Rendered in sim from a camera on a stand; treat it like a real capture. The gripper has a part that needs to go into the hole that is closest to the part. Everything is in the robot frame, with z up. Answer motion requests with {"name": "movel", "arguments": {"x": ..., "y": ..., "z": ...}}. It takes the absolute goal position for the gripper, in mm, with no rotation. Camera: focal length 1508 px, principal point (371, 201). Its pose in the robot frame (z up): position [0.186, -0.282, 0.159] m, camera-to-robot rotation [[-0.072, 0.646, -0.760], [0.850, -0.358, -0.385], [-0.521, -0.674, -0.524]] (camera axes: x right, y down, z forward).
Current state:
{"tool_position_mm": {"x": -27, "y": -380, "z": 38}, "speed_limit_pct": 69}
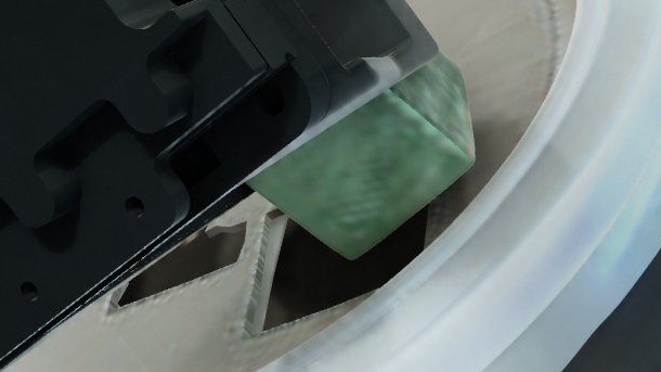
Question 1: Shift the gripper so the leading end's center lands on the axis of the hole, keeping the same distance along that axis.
{"name": "movel", "arguments": {"x": -21, "y": -396, "z": 38}}
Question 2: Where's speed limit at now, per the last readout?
69%
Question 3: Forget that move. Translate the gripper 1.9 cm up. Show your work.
Now at {"x": -27, "y": -380, "z": 38}
Move by {"x": 0, "y": 0, "z": 19}
x: -27 + 0 = -27
y: -380 + 0 = -380
z: 38 + 19 = 57
Final answer: {"name": "movel", "arguments": {"x": -27, "y": -380, "z": 57}}
